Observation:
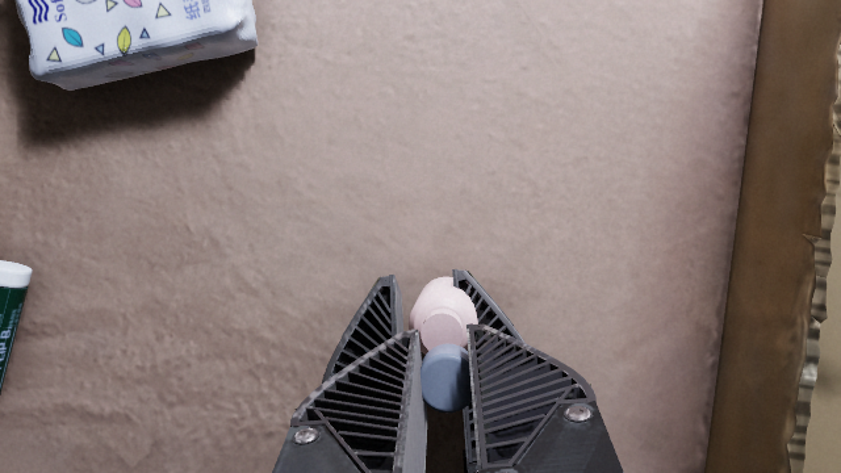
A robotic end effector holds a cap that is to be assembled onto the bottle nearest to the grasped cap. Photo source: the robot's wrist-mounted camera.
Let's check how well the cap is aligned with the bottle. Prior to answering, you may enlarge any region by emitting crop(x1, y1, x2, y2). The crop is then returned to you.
crop(340, 270, 530, 460)
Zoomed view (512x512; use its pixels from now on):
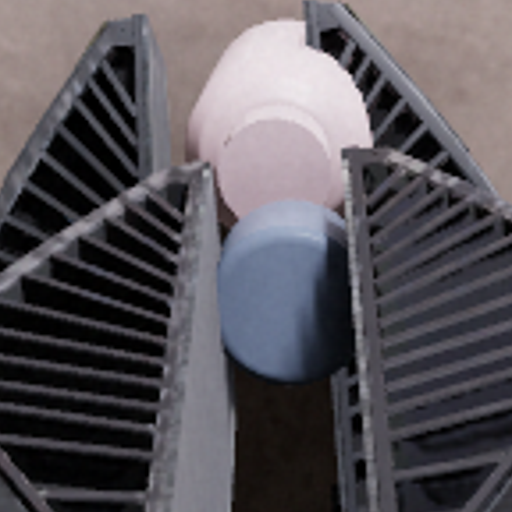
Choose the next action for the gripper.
Move the cap 1.8 mm left and 9.8 mm up in the image. Then slide it straight on.
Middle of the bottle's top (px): (274, 174)
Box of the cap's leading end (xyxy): [217, 197, 368, 346]
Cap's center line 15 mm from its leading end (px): (288, 308)
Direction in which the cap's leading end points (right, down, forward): [0.07, -0.02, 1.00]
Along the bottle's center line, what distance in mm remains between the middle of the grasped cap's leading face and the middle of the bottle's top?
Hard to tell when looking along the axis: roughly 0 to 6 mm. A side view would settle it.
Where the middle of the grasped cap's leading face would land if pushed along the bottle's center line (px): (292, 270)
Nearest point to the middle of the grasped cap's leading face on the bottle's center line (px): (274, 176)
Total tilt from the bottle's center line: 1°
